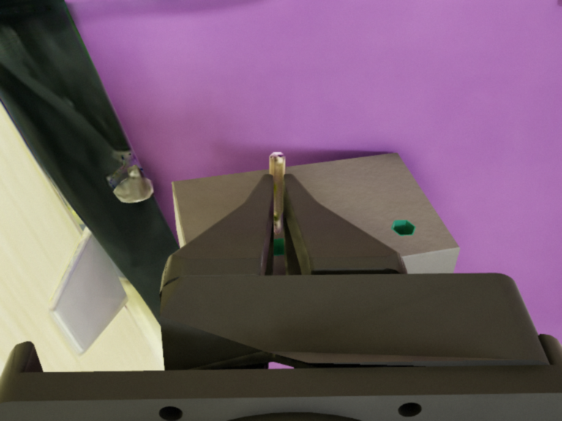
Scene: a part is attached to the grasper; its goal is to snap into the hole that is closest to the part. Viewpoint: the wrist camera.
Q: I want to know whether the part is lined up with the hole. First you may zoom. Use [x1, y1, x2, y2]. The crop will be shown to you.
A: [180, 110, 340, 270]
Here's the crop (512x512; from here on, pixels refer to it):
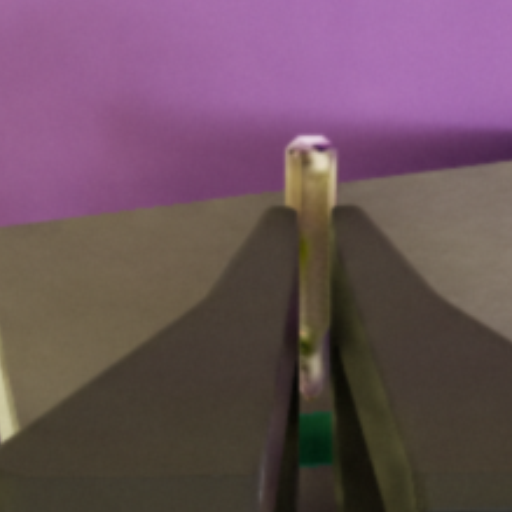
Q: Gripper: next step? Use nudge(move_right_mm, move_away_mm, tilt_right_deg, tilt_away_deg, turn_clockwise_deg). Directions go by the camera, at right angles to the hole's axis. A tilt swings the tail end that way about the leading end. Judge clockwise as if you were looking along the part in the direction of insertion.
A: nudge(0.6, -2.0, 1, -7, 0)
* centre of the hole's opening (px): (315, 439)
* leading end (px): (311, 397)
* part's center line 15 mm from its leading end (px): (311, 273)
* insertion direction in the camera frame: [-0.03, 0.76, 0.65]
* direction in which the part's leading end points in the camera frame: [-0.01, 0.84, 0.55]
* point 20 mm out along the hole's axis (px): (320, 289)
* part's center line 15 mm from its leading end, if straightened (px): (314, 285)
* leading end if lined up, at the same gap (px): (316, 411)
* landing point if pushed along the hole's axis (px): (310, 425)
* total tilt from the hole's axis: 7.6°
